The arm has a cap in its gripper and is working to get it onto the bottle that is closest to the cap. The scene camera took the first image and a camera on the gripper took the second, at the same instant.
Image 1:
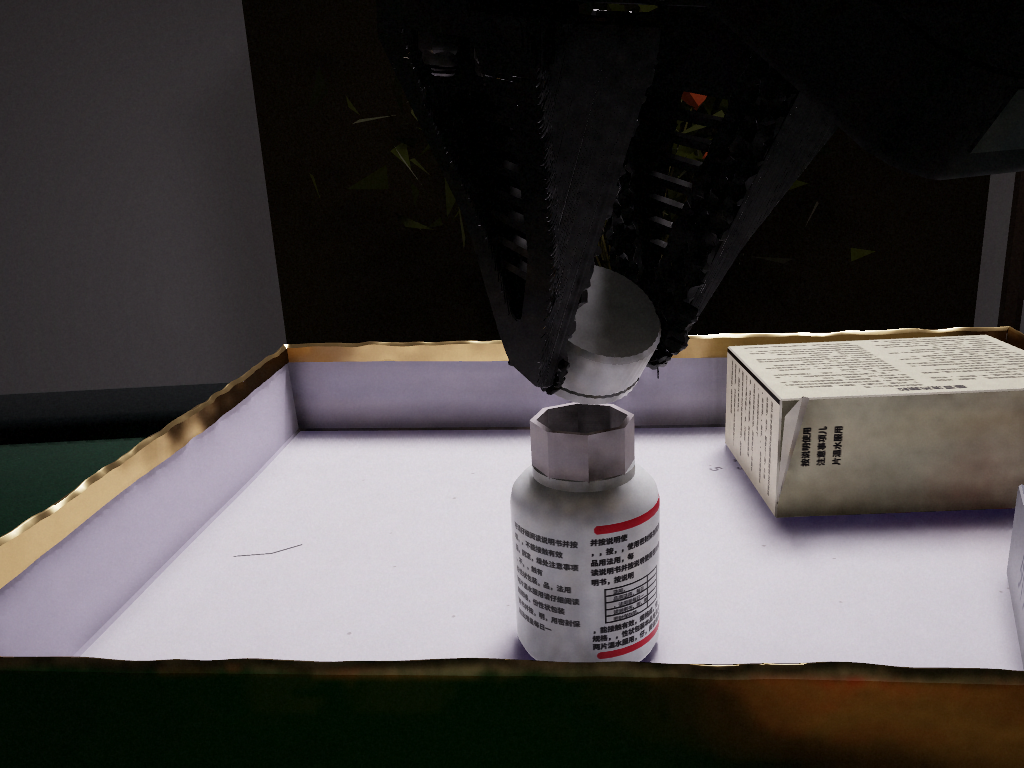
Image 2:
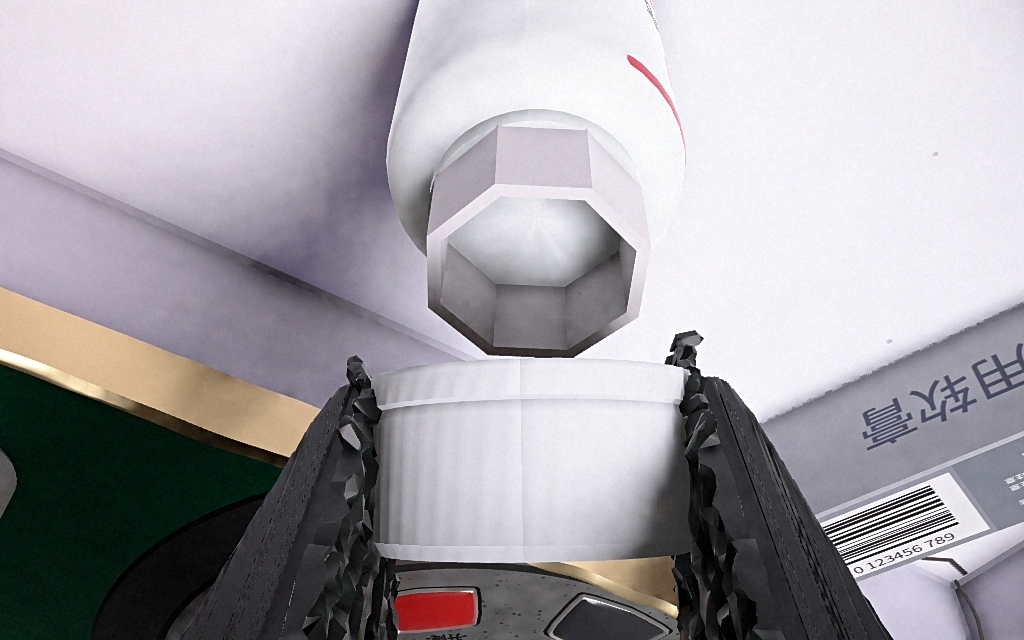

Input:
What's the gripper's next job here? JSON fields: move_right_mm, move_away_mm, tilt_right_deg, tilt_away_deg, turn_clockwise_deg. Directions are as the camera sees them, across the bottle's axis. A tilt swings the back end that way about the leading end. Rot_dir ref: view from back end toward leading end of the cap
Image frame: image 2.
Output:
{"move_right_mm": 0.5, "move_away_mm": 0.4, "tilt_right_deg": -1, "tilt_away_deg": -38, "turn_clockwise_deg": 0}
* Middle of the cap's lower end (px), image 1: (577, 353)
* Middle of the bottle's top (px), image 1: (582, 417)
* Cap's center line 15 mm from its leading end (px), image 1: (600, 309)
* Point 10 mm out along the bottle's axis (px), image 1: (581, 376)
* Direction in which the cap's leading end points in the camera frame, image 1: [-0.26, 0.61, 0.75]
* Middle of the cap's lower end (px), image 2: (531, 380)
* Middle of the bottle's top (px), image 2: (536, 278)
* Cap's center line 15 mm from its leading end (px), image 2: (534, 547)
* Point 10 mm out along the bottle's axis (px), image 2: (536, 343)
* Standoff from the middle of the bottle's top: 15.5 mm
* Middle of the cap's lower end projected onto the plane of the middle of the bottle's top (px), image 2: (531, 275)
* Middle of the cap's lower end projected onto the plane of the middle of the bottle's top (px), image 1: (579, 417)
